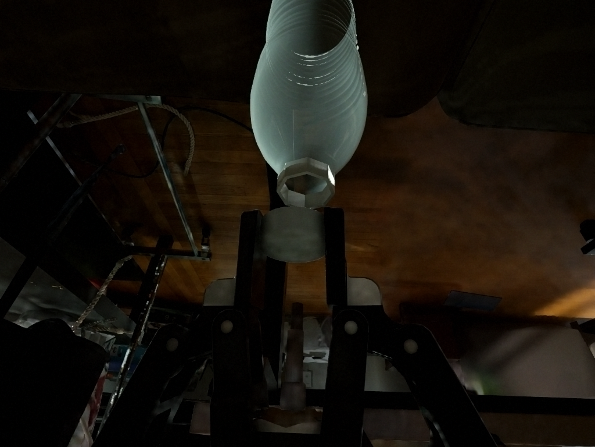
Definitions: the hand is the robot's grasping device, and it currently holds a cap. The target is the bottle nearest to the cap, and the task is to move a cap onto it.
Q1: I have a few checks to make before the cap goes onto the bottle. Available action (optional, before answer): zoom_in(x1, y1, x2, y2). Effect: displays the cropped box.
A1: zoom_in(230, 160, 370, 300)
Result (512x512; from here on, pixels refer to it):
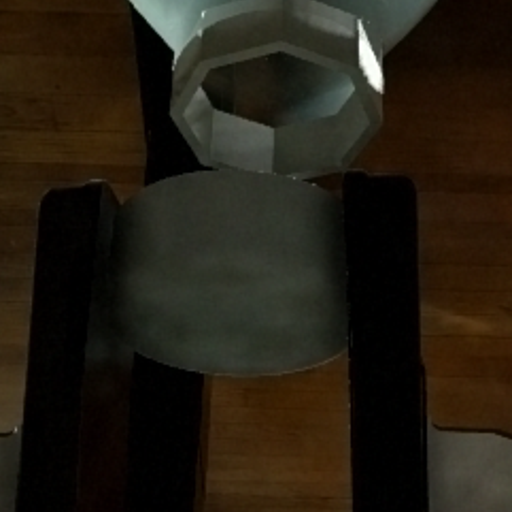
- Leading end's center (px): (239, 236)
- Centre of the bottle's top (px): (276, 119)
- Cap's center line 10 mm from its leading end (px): (235, 314)
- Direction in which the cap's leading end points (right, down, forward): [0.04, -0.87, 0.49]
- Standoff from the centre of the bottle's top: 10.6 mm
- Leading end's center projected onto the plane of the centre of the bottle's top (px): (242, 166)
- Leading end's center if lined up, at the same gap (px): (274, 191)
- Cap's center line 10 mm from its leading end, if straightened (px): (235, 309)
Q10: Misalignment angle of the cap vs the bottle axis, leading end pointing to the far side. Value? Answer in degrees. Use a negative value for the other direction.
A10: -7
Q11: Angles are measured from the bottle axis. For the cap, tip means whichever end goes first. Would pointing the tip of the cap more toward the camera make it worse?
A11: Yes
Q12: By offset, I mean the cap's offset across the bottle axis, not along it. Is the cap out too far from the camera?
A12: Yes
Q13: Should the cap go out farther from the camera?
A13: No
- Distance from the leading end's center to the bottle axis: 9.5 mm
